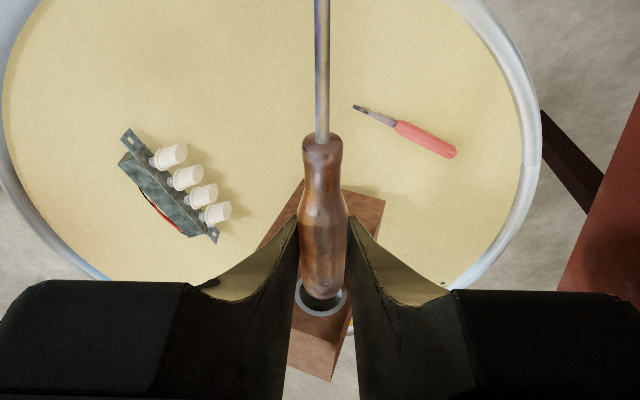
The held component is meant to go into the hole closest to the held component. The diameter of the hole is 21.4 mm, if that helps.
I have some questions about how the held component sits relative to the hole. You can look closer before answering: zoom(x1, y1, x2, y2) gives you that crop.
zoom(240, 140, 440, 340)
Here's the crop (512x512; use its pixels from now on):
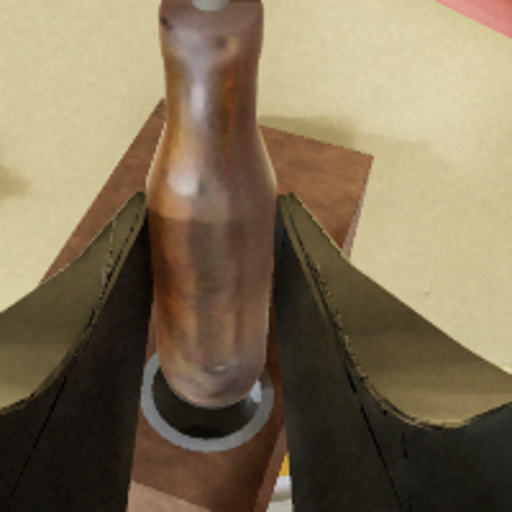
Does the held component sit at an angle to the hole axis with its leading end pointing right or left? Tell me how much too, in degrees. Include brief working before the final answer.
Leading end at [211, 371]
50 mm back along its center line: [211, 188]
If it were straight, that would be at [228, 191]
The difference has a component of 16.9 px left
At about 6.3 px/mm, that's 16.9 / 6.3 = 2.7 mm
Its tail end leans asin(2.7 / 50) = 3° that way, so its leading end points right
Answer: 3° right
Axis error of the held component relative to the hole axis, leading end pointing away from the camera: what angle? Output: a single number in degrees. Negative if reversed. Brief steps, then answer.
If it were straight, the held component would be seen about 34° from end-on
It's seen about 34° from end-on
Its tail end leans 34 - 34 = 0°
Answer: 0
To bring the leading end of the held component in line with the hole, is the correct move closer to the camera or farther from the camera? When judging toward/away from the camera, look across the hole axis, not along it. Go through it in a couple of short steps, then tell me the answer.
Leading end at [211, 371], hole at [206, 389]
Gap along the axis ≈ 3.0 mm
Pushed straight in, it lands at [210, 380]
Its miss has a component of 9.6 px farther from the camera
Scale that way ≈ 4.37 px/mm
Offset = 9.6 / 4.37 = 2.2 mm
Answer: Closer
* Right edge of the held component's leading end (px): [258, 374]
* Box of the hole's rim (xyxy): [151, 344, 260, 439]
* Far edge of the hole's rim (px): [210, 344]
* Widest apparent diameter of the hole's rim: 109 px
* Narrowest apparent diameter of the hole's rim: 94 px
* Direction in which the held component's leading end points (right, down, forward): [0.01, 0.75, 0.67]
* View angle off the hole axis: 33°
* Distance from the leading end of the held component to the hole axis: 2.3 mm
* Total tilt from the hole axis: 3°
